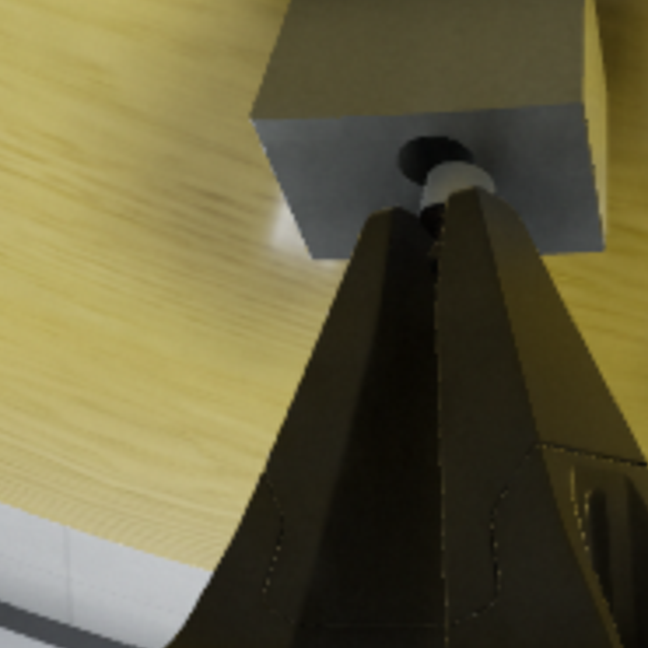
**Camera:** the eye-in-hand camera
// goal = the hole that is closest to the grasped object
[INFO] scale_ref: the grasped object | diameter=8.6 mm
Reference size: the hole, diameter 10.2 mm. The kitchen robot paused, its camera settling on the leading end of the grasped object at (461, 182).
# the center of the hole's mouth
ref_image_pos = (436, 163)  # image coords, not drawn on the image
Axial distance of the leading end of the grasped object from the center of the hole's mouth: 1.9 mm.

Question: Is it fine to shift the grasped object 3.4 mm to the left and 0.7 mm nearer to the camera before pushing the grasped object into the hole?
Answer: No. Tilt the grasped object's rear end 3° to the right, pivoting on its leading end. Then make that move, and guide it straight in.
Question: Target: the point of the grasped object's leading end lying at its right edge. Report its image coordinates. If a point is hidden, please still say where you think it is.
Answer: (494, 187)
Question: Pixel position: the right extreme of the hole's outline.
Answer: (476, 169)
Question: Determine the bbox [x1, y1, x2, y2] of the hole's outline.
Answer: [396, 136, 476, 189]
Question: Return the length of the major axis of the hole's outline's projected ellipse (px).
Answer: 80 px
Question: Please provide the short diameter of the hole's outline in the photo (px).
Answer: 52 px
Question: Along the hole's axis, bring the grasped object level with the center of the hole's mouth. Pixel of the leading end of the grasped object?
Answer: (462, 170)
